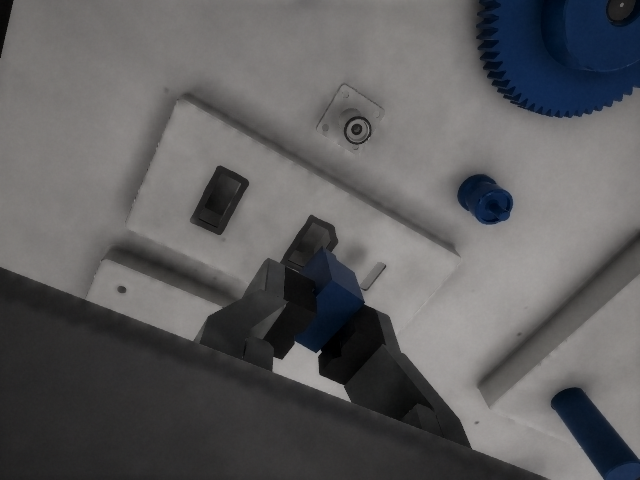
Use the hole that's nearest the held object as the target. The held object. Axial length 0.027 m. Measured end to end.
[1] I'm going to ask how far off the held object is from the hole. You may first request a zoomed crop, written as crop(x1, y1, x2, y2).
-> crop(250, 220, 410, 380)
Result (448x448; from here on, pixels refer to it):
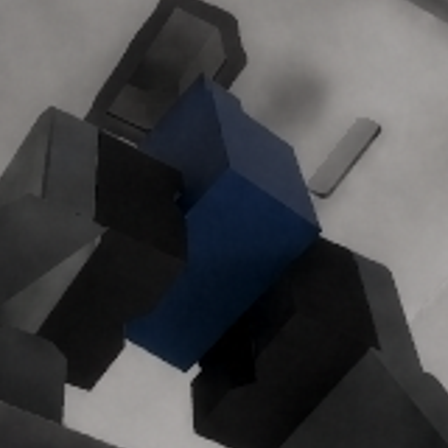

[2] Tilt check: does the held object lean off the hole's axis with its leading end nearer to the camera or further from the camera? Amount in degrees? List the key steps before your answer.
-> If it were straight, the held object would be seen about 32° from end-on
It's seen about 29° from end-on
Its tail end leans 32 - 29 = 3° nearer to the camera, so its leading end points further from the camera
So: further, 3°

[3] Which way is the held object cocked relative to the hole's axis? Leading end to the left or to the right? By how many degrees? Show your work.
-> Leading end at (182, 140)
20 mm back along its center line: (199, 234)
If it were straight, that would be at (192, 244)
The difference has a component of 7.6 px to the right
At about 9.7 px/mm, that's 7.6 / 9.7 = 0.8 mm
Its tail end leans asin(0.8 / 20) = 2° that way, so its leading end points to the left
So: left, 2°
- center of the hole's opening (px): (172, 77)
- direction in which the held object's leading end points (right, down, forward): [-0.10, -0.41, 0.91]
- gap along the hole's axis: 15.7 mm
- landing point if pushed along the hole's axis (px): (175, 77)
